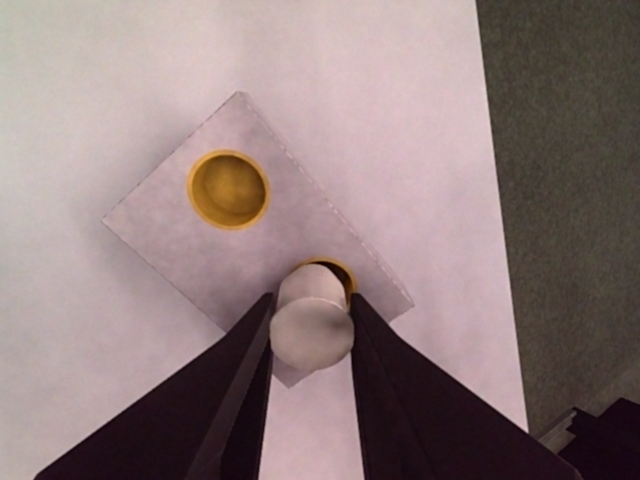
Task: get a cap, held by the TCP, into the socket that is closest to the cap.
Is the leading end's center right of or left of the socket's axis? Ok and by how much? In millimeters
left, 3.5 mm
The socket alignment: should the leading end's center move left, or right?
right
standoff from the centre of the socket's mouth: 2.3 mm
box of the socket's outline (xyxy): [288, 261, 353, 317]
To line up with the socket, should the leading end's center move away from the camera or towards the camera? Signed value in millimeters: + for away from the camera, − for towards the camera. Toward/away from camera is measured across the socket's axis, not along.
0.1
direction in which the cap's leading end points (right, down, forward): [-0.02, -0.36, 0.93]
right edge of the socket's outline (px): x=353, y=289
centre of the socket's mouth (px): x=320, y=290
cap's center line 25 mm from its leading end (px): x=311, y=334
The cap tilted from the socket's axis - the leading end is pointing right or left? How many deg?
0°
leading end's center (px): x=311, y=293
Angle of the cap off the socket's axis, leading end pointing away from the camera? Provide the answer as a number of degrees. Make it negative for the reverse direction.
1
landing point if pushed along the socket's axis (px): x=311, y=290
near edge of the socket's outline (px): x=320, y=260
